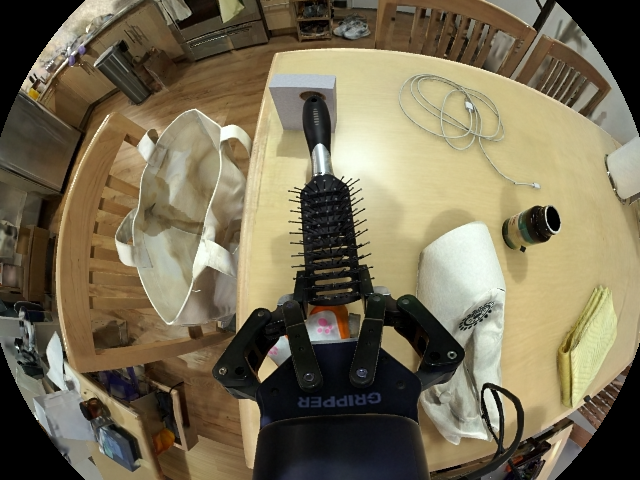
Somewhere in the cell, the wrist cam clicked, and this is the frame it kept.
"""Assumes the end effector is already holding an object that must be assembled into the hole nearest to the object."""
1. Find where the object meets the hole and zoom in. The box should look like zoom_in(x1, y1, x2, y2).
zoom_in(250, 70, 350, 170)
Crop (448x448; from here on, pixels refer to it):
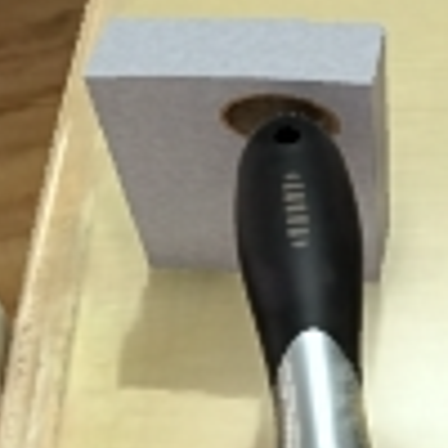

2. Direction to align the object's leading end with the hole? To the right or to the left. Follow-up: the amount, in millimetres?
left, 1.1 mm

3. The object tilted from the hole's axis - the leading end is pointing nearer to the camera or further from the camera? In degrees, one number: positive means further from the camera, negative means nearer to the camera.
+5

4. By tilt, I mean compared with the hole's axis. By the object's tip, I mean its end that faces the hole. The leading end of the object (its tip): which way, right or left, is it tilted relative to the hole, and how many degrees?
Left, 15°

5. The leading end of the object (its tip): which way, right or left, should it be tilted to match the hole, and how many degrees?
Right, 15°

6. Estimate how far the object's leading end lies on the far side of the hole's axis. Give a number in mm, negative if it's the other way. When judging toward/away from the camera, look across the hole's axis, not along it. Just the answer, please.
-5.1

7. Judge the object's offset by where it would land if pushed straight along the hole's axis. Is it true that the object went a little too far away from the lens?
No
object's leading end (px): (284, 118)
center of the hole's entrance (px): (279, 120)
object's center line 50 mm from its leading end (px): (304, 260)
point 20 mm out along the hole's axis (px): (264, 172)
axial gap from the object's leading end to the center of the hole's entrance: 3.8 mm
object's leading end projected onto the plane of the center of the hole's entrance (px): (287, 109)
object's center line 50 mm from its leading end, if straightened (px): (245, 262)
